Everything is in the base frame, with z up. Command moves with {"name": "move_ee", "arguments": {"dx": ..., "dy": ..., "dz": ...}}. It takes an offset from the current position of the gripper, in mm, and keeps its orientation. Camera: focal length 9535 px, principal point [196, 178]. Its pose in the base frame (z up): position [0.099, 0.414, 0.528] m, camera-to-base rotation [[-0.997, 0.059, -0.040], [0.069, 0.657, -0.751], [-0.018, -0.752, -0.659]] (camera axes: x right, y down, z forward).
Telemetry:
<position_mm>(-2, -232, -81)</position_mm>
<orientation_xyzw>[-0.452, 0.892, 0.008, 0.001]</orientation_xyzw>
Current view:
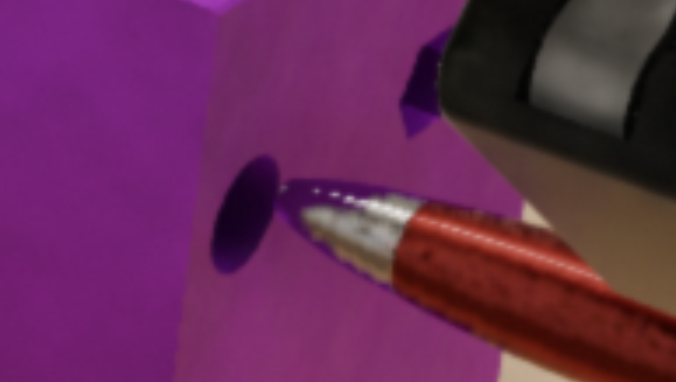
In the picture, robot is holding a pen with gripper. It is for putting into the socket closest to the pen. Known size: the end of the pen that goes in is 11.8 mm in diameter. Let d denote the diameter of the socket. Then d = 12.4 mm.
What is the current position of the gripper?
(-2, -232, -81)
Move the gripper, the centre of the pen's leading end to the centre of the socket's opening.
{"name": "move_ee", "arguments": {"dx": 3, "dy": -3, "dz": -5}}
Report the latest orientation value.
[-0.452, 0.892, 0.008, 0.001]
